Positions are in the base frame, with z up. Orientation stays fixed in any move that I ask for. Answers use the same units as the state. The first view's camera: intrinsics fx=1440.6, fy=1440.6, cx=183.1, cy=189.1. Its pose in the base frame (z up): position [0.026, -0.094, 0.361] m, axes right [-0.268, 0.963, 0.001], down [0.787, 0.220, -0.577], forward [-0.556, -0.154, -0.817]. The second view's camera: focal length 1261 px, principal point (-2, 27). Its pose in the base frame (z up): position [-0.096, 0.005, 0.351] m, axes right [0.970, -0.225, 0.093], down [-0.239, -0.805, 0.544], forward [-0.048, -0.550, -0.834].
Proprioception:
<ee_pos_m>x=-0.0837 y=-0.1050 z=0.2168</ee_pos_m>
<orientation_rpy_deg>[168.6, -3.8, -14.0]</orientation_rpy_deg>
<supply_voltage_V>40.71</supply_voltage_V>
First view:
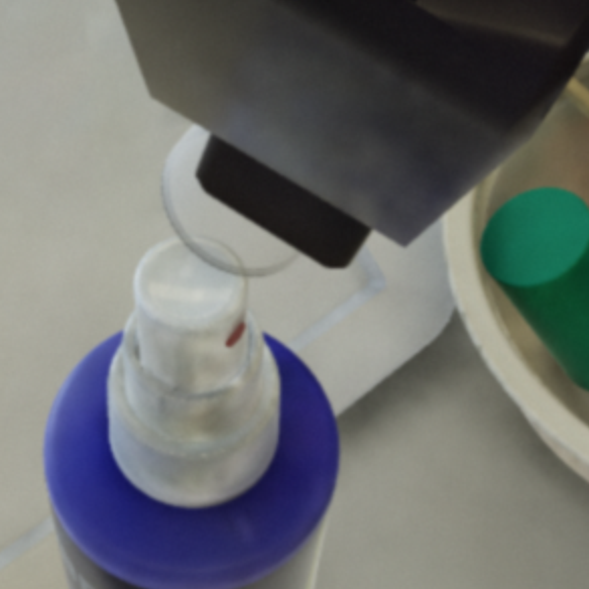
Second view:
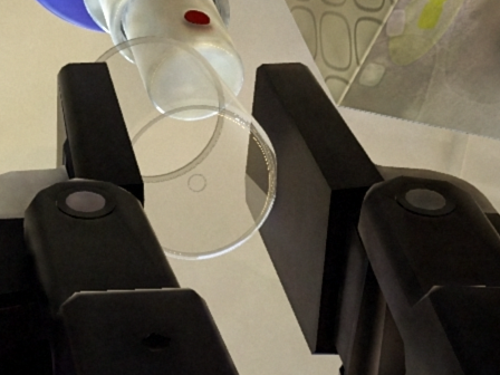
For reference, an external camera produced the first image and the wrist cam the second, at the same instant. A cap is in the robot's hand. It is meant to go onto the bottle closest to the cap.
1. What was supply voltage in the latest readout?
40.71 V

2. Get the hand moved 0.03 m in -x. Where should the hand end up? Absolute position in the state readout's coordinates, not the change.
x=-0.1137 y=-0.1050 z=0.2168

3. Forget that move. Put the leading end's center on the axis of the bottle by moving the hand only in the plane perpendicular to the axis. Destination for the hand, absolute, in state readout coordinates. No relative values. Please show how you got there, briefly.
Now at x=-0.0837 y=-0.1050 z=0.2168
Move by x=0.0088 y=-0.0044 z=0.0000
x: -0.0837 + 0.0088 = -0.0749
y: -0.1050 - 0.0044 = -0.1094
z: 0.2168 + 0.0000 = 0.2168
Answer: x=-0.0749 y=-0.1094 z=0.2168
